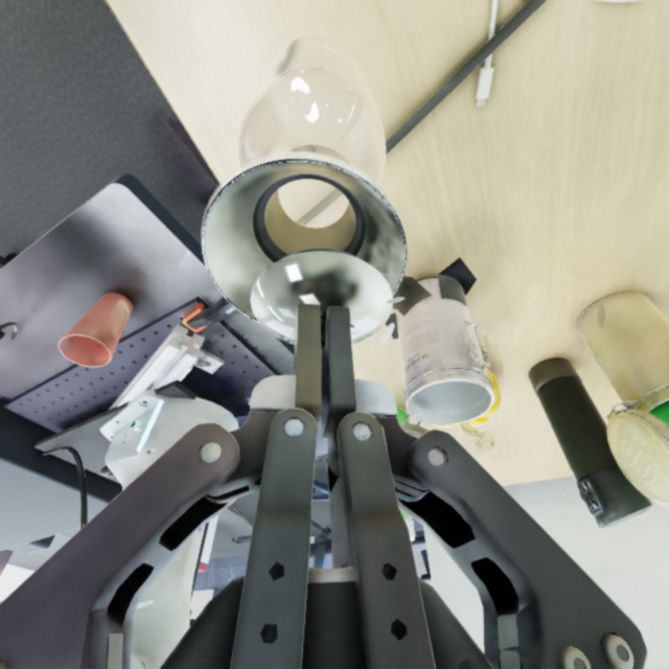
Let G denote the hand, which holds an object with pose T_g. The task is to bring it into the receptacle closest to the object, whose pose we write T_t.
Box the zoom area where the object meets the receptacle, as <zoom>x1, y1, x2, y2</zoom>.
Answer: <zoom>130, 70, 510, 450</zoom>
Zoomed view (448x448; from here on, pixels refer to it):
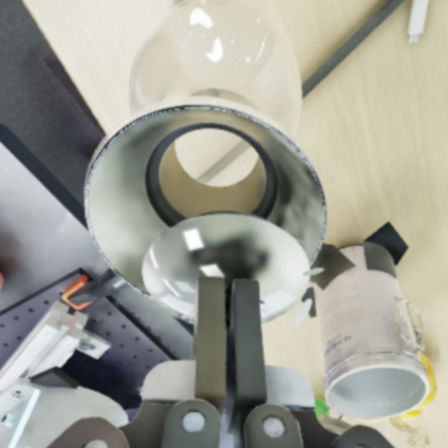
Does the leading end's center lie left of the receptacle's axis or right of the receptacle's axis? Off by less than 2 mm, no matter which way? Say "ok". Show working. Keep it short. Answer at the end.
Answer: Leading end at [226, 263], receptacle at [205, 227]
Gap along the axis ≈ 17.7 mm
Pushed straight in, it lands at [228, 230]
Its miss has a component of 23.4 px right
Scale that way ≈ 2.91 px/mm
Offset = 23.4 / 2.91 = 8.0 mm
Answer: Right
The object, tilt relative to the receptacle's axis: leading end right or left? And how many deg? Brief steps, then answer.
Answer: Leading end at [226, 263]
20 mm back along its center line: [226, 313]
If it were straight, that would be at [224, 307]
The difference has a component of 1.7 px right
At about 3.49 px/mm, that's 1.7 / 3.49 = 0.5 mm
Its rear end leans asin(0.5 / 20) = 1° that way, so its leading end points left
Answer: Left, 1°
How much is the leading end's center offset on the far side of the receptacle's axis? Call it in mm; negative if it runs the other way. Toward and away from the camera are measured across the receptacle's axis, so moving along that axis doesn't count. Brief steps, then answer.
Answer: Leading end at [226, 263], receptacle at [205, 227]
Gap along the axis ≈ 17.7 mm
Pushed straight in, it lands at [228, 230]
Its miss has a component of 1.2 px away from the camera
Scale that way ≈ 2.43 px/mm
Offset = 1.2 / 2.43 = 0.5 mm
Answer: 0.5
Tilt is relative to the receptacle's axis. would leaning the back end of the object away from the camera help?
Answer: no
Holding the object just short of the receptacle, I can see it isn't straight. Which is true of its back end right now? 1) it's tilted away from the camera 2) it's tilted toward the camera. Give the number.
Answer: 1
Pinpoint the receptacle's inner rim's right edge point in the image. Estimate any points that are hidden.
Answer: [317, 237]
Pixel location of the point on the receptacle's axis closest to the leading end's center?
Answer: [201, 260]
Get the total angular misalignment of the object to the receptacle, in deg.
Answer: 7°
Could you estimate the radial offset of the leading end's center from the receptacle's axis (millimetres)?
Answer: 8.0 mm
